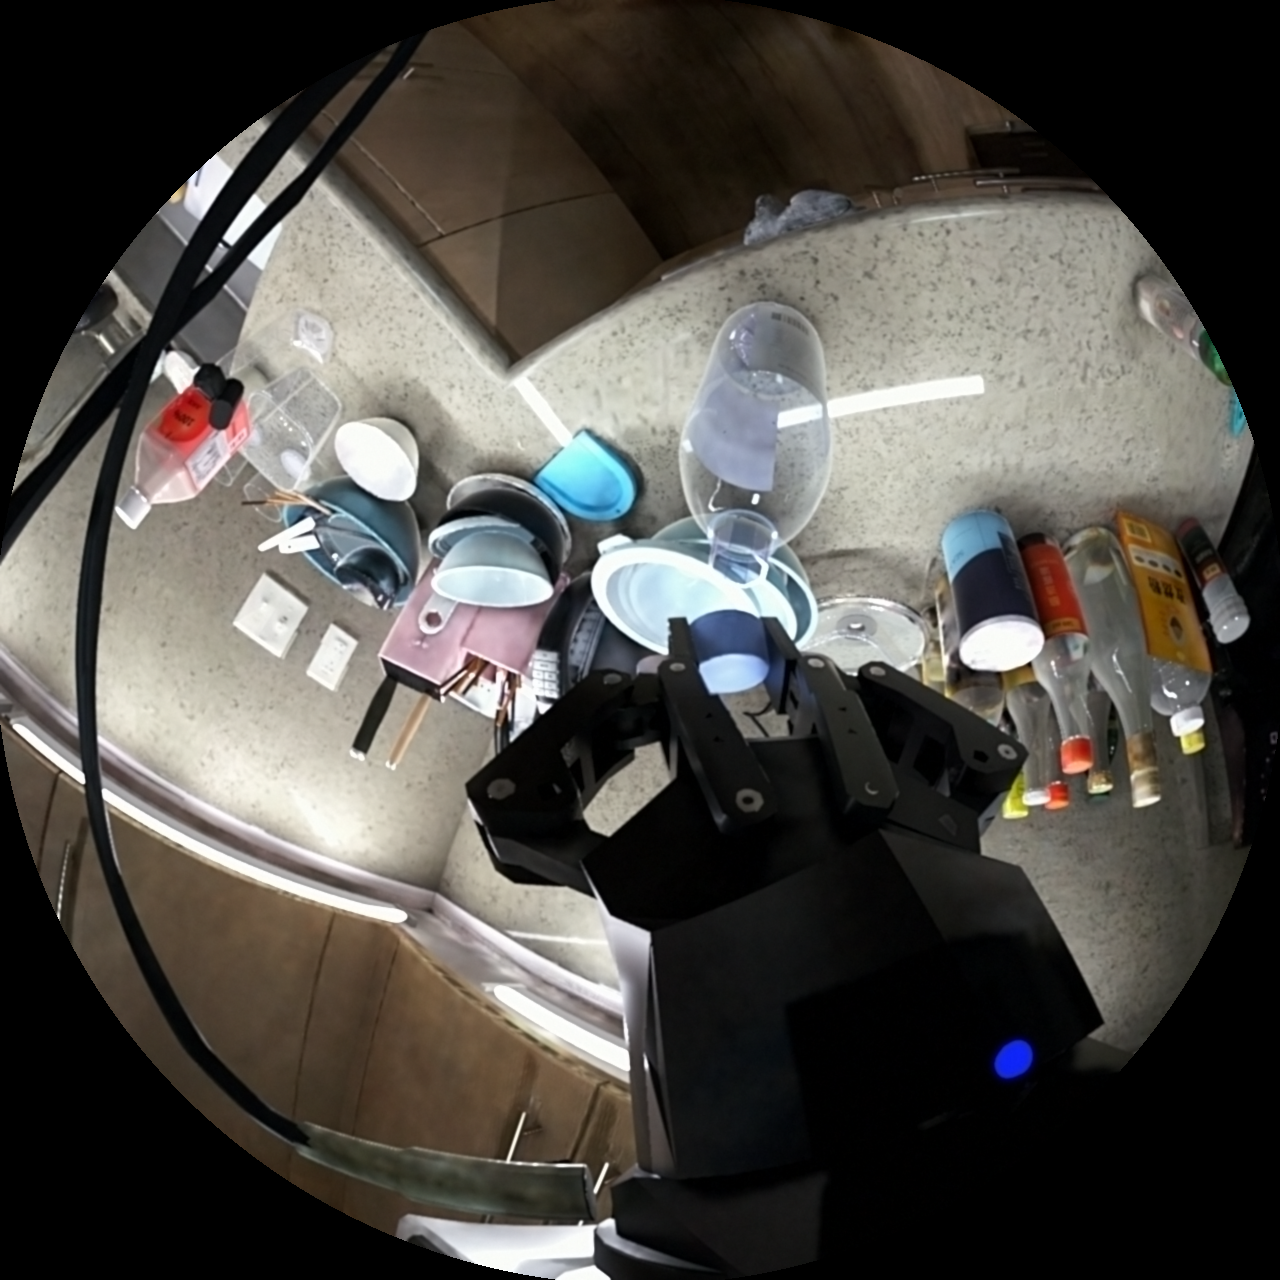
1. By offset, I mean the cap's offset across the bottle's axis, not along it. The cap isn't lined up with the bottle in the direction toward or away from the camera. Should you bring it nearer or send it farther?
Nearer
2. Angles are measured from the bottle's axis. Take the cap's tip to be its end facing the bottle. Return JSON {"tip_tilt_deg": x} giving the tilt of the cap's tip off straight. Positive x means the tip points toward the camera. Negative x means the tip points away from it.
{"tip_tilt_deg": -3.3}
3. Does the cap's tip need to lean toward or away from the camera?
It needs to lean toward the camera.
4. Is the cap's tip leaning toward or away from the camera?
It's leaning away from the camera.
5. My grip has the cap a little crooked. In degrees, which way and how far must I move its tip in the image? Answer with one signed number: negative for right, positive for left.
-15.5°
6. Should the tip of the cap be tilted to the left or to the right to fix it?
The tip should be tilted to the right.
